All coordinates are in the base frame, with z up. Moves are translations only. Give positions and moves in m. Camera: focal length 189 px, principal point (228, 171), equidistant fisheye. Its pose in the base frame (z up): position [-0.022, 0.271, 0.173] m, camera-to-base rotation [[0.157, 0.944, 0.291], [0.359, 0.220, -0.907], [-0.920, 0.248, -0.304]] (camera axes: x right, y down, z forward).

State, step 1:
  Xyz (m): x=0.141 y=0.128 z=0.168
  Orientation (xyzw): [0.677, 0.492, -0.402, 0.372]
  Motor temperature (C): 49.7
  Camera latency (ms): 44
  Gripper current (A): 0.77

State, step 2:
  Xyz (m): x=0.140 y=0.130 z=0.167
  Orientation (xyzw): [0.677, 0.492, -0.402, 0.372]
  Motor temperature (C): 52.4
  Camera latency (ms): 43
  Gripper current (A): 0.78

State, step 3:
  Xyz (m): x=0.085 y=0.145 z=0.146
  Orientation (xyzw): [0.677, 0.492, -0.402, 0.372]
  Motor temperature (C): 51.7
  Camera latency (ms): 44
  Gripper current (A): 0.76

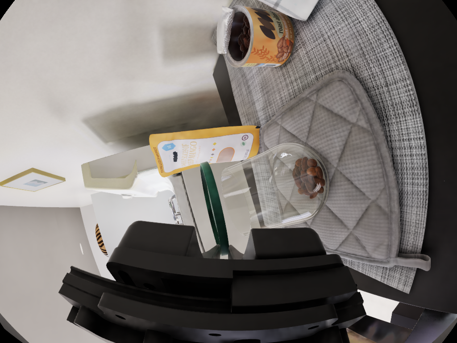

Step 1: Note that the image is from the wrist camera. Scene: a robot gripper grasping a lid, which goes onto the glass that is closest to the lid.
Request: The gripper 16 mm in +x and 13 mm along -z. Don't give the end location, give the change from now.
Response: x=0.016 y=0.000 z=-0.013
